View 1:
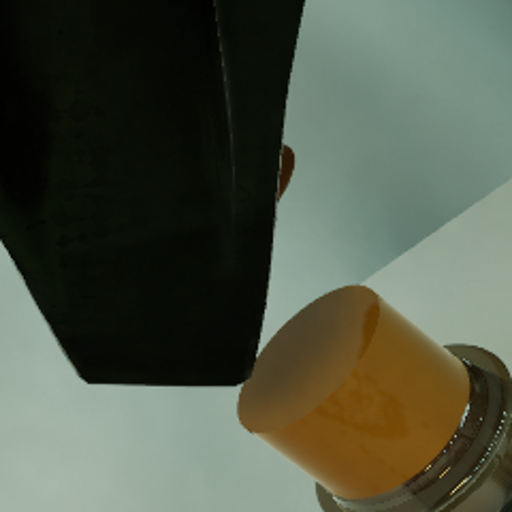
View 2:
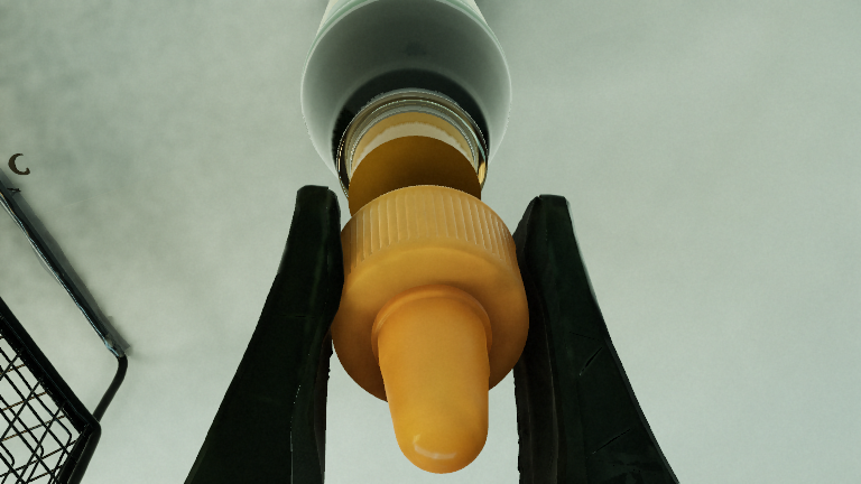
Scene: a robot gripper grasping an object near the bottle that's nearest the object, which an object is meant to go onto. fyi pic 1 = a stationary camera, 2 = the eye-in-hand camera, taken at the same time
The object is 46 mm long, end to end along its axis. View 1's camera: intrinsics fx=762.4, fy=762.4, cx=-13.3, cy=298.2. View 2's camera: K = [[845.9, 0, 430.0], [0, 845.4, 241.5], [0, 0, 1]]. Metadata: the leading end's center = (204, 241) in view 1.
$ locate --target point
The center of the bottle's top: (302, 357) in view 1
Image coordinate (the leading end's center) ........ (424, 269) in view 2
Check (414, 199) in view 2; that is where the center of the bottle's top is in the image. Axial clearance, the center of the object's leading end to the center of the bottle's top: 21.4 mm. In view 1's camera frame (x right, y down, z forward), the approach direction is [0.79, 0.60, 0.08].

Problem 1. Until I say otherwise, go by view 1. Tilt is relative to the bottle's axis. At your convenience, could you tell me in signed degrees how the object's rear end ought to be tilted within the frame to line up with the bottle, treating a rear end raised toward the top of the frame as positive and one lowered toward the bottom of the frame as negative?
-2°
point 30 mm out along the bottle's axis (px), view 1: (135, 225)
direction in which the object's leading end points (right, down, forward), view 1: [0.77, 0.63, 0.08]
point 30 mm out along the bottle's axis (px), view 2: (420, 272)
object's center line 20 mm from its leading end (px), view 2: (432, 335)
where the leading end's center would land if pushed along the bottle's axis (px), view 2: (419, 218)
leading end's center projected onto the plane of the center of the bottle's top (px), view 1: (324, 337)
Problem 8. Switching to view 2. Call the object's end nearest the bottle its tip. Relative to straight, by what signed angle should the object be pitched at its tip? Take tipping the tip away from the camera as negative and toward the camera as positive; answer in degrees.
-2°
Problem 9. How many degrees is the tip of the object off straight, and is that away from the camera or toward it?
2°, toward the camera
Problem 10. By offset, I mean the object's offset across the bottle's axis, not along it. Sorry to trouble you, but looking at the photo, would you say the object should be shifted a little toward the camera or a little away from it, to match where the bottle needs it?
toward
